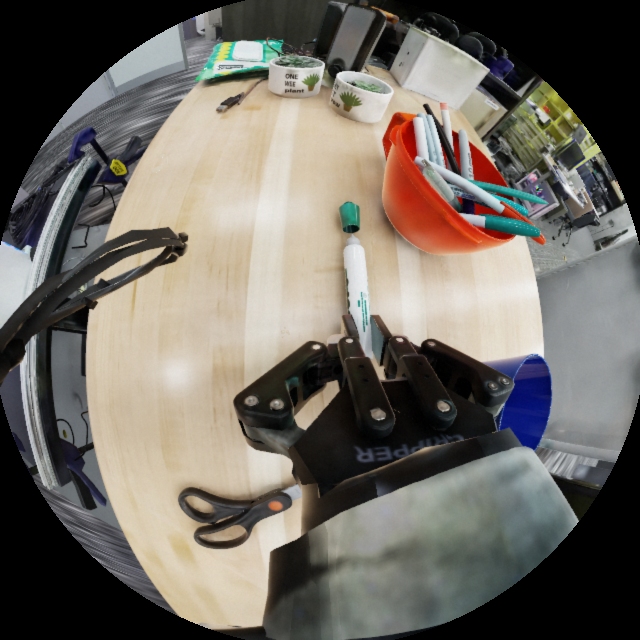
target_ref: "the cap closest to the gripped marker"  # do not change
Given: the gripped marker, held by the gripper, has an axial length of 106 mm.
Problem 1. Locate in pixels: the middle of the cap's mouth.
(351, 229)
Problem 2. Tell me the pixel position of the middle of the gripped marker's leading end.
(352, 234)
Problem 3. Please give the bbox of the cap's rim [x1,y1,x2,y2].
[343, 225, 359, 233]
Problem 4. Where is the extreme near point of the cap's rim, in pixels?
(350, 225)
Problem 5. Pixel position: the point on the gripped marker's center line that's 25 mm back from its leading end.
(354, 259)
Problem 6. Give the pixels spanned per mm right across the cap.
1.2
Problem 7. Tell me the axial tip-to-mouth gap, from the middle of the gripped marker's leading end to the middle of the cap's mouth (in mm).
4.2
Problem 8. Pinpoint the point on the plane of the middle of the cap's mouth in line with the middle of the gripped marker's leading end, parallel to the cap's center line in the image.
(351, 230)
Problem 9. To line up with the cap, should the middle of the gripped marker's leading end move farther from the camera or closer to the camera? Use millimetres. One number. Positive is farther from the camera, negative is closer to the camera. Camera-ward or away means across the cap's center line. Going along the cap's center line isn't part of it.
-2.0
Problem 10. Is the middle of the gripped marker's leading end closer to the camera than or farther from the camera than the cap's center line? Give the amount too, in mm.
2.0 mm farther
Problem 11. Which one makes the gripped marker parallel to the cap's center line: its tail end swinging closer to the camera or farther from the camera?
Farther
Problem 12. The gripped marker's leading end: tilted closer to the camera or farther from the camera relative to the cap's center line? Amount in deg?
5 degrees farther
